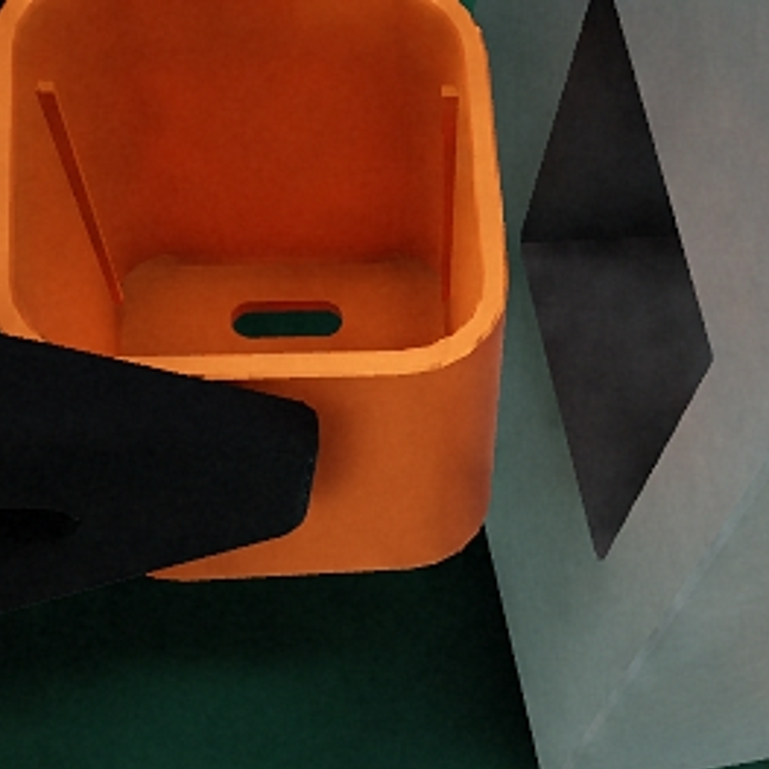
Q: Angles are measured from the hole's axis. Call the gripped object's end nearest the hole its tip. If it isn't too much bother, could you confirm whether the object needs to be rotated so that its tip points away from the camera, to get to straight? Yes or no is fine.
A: Yes
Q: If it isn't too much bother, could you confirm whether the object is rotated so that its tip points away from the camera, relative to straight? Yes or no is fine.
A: No
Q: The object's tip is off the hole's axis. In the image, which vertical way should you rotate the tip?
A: Up
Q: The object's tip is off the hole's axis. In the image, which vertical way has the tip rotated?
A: Down
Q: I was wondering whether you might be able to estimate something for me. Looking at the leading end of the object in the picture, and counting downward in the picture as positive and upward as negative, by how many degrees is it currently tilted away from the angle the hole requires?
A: +3°
